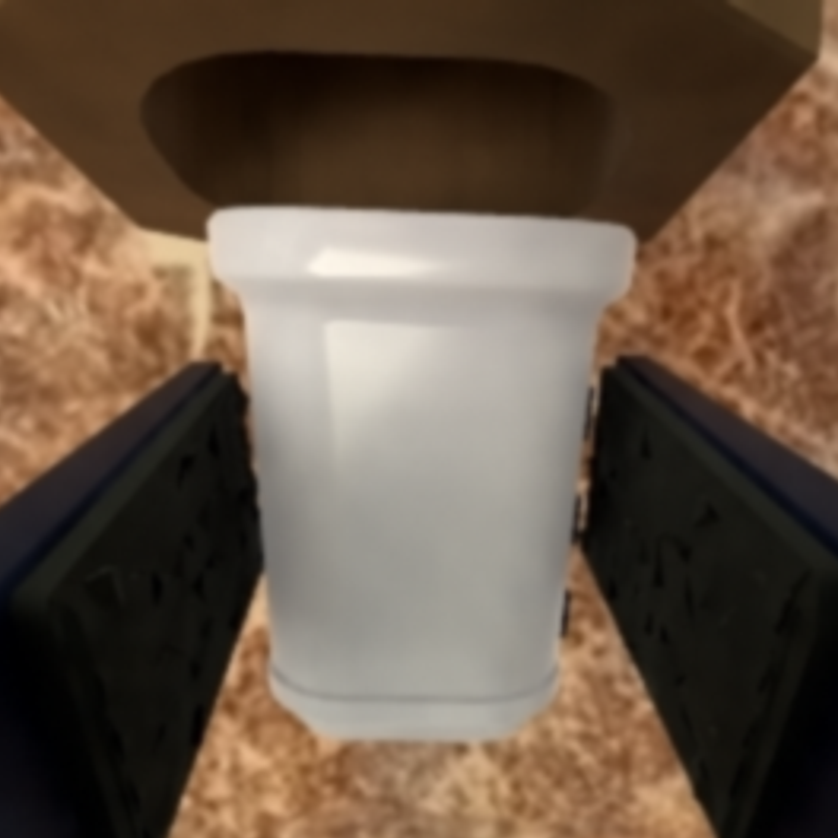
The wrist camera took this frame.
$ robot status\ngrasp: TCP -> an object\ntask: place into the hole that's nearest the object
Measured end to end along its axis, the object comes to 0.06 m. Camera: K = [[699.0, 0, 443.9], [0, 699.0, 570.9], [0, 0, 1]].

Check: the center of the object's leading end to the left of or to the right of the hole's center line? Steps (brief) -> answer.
Leading end at (424, 225), hole at (392, 168)
Gap along the axis ≈ 5.0 mm
Pushed straight in, it lands at (425, 176)
Its miss has a component of 33.0 px to the right
Scale that way ≈ 9.46 px/mm
Offset = 33.0 / 9.46 = 3.5 mm
Final answer: Right
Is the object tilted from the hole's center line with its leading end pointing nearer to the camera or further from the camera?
Nearer
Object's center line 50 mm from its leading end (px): (415, 635)
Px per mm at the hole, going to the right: 9.6
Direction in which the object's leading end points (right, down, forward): [0.04, -0.92, -0.39]
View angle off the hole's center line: 67 deg
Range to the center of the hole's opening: 8.5 cm
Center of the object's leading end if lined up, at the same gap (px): (391, 218)
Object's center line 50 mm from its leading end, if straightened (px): (420, 677)
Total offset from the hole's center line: 3.8 mm
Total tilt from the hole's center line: 16 deg
